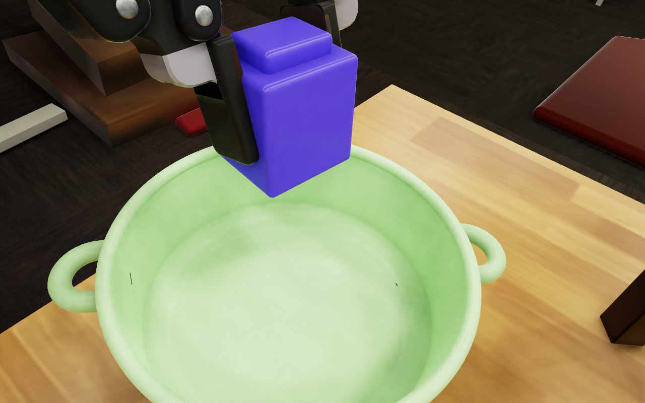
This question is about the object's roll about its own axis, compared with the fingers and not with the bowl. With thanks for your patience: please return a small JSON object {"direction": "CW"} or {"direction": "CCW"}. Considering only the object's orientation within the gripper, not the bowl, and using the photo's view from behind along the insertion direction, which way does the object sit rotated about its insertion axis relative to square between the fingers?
{"direction": "CW"}
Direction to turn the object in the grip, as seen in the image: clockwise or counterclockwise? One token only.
counterclockwise
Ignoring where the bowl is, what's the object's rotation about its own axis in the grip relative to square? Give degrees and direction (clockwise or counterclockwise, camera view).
3° clockwise
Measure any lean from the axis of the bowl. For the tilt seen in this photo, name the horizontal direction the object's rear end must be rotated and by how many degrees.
Right, 4°
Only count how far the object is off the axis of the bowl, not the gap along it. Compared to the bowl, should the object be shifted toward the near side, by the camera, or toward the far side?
Toward the near side, 4.2 mm.
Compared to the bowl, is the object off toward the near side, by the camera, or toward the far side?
Toward the far side, 4.2 mm.
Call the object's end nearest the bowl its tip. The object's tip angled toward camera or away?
toward
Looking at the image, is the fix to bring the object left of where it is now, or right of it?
The fix is to bring it right.
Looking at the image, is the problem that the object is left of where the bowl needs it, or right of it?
It's left of it.
